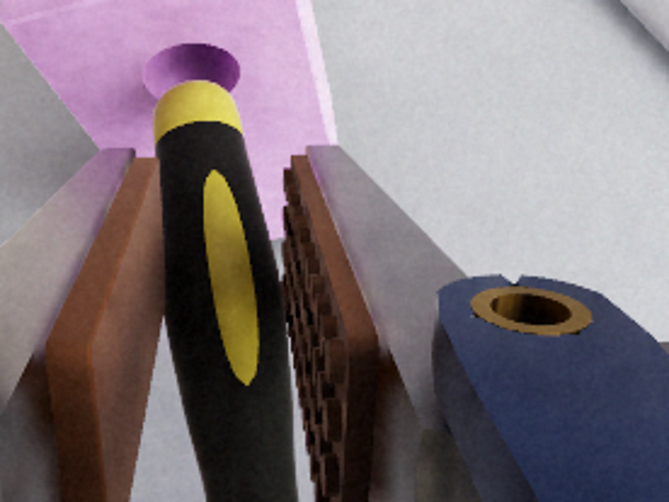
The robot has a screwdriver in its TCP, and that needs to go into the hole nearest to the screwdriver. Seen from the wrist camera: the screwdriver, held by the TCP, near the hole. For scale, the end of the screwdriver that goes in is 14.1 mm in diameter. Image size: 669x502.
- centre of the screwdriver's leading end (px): (192, 96)
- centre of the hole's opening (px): (191, 76)
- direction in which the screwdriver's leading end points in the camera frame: [-0.14, -0.93, 0.35]
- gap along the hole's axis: 3.9 mm
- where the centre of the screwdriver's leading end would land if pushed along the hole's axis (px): (190, 75)
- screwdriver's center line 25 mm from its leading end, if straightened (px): (203, 242)

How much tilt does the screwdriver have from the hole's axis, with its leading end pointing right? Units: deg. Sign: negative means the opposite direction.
-3

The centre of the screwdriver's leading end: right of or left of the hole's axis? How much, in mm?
0.2 mm left

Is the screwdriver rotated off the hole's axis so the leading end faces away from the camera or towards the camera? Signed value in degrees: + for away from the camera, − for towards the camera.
1

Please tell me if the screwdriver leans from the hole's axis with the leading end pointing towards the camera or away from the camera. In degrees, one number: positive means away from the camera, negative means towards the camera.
1
